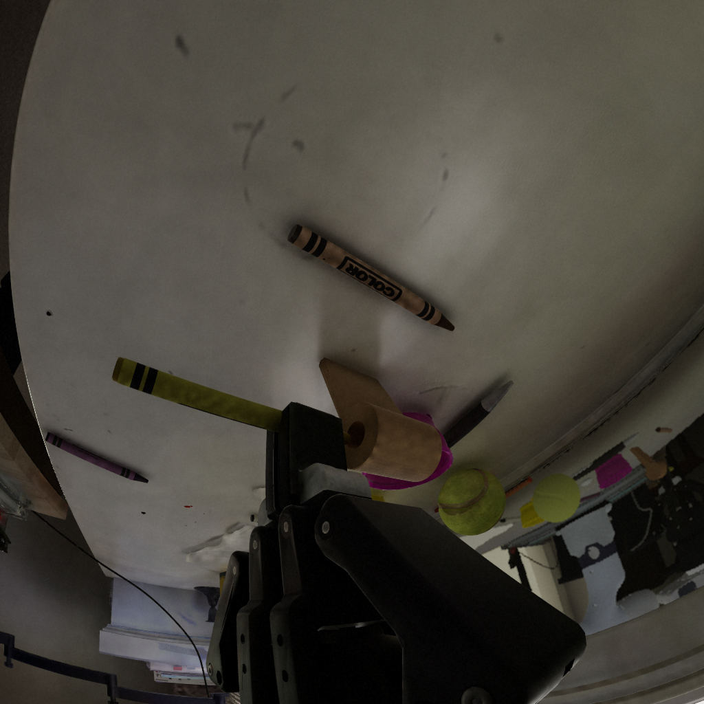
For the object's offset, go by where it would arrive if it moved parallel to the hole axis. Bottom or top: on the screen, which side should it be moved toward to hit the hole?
top
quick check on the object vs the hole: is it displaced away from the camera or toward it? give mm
away from the camera, 2.6 mm
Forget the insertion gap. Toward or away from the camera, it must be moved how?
Toward the camera
